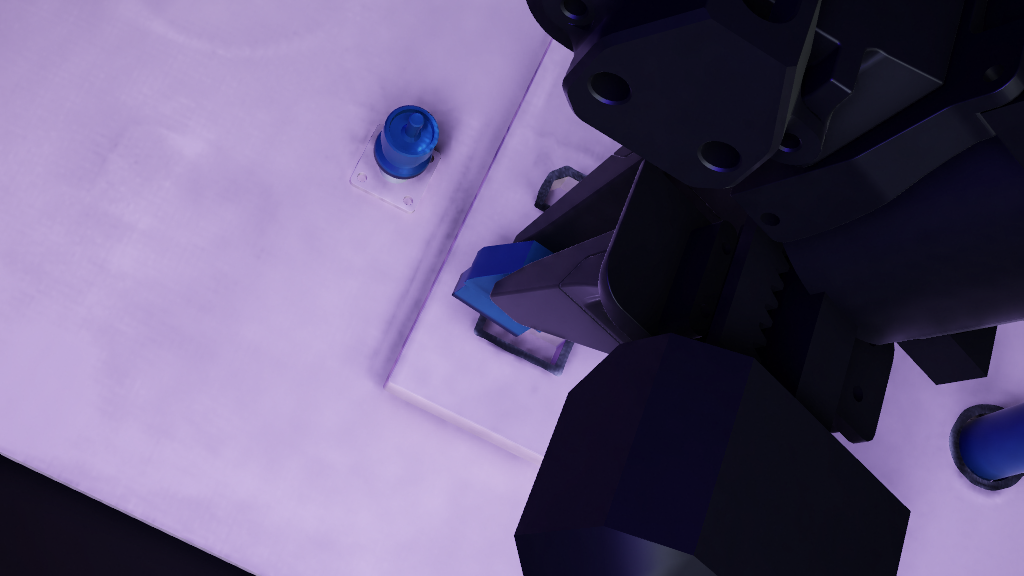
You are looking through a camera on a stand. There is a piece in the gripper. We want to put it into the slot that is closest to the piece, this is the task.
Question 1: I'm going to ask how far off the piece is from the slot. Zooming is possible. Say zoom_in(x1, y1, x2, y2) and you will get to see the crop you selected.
zoom_in(330, 180, 600, 450)
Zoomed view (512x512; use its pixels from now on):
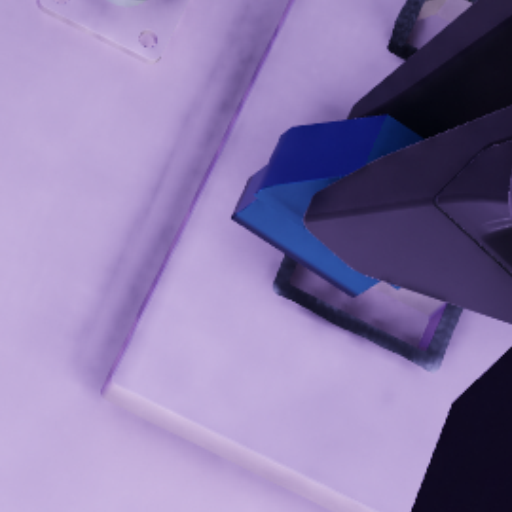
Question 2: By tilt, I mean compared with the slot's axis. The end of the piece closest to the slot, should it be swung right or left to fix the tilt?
It should be swung right.
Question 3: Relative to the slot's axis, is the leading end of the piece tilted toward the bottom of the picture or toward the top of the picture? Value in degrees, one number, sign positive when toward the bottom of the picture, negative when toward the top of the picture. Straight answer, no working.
+6
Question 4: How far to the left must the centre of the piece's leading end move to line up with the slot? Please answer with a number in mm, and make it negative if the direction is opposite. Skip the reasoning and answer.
-10.3
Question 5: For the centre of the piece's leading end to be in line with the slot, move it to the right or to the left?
right
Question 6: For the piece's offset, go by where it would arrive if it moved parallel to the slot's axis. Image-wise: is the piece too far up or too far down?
Too far up
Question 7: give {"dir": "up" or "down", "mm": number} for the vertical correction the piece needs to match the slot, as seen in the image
{"dir": "down", "mm": 4.4}
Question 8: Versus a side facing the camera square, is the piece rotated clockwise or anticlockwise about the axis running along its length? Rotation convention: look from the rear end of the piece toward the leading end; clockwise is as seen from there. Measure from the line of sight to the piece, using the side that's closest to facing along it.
anticlockwise
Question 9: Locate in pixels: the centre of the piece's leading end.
[301, 238]
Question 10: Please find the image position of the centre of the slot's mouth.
[369, 292]
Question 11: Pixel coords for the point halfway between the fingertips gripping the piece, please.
[352, 205]
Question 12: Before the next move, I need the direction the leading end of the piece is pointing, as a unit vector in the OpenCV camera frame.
[-0.49, 0.33, 0.81]
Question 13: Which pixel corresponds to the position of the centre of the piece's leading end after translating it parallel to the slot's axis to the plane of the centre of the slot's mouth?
[288, 253]
